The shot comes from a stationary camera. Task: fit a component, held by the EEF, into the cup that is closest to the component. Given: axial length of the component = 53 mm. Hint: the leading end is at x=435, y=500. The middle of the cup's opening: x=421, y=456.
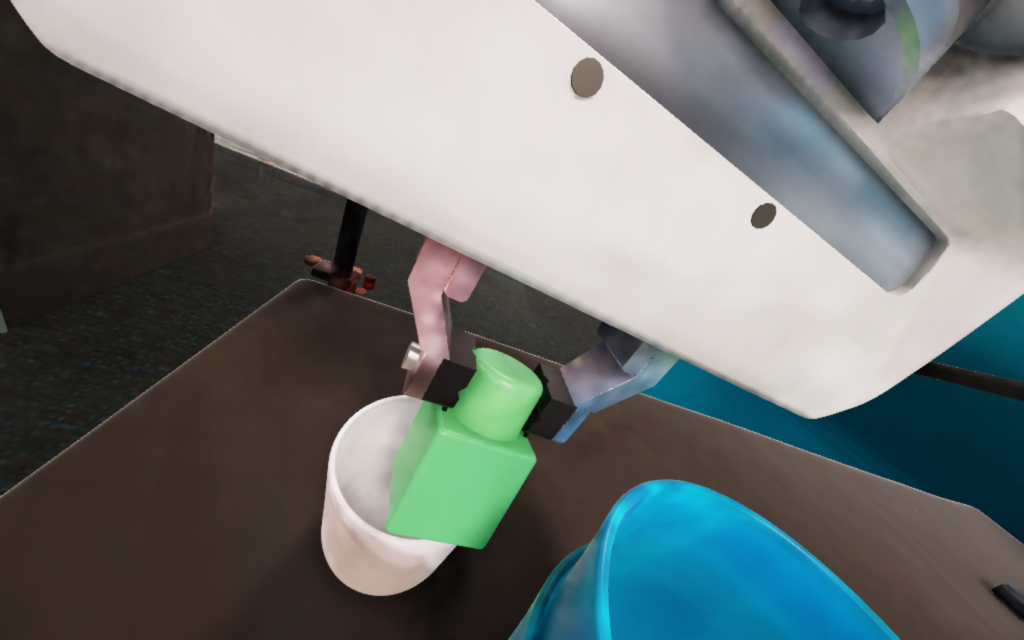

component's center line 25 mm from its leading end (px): x=469, y=439
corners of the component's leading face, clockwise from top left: x=393, y=456, x=471, y=476, x=484, y=552, x=382, y=534
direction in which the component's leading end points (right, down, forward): [-0.47, 0.87, 0.16]
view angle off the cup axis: 39 degrees
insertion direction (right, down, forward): [-0.40, 0.81, 0.43]
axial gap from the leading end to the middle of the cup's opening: 5 mm
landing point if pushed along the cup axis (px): x=430, y=509

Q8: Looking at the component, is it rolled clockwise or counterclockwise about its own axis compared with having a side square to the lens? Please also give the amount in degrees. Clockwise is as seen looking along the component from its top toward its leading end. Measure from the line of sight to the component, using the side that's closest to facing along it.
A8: 24 degrees counterclockwise

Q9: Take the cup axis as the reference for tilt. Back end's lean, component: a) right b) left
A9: a

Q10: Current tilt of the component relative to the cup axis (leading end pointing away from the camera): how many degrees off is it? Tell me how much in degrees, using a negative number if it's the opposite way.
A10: -16

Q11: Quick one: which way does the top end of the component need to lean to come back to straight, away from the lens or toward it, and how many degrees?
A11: Toward the lens, 16°

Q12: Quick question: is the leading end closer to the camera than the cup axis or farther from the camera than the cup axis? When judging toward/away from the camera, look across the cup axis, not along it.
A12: closer

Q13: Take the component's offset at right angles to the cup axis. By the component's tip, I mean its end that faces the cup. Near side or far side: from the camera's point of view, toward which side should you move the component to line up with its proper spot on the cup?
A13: Far side
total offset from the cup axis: 21 mm
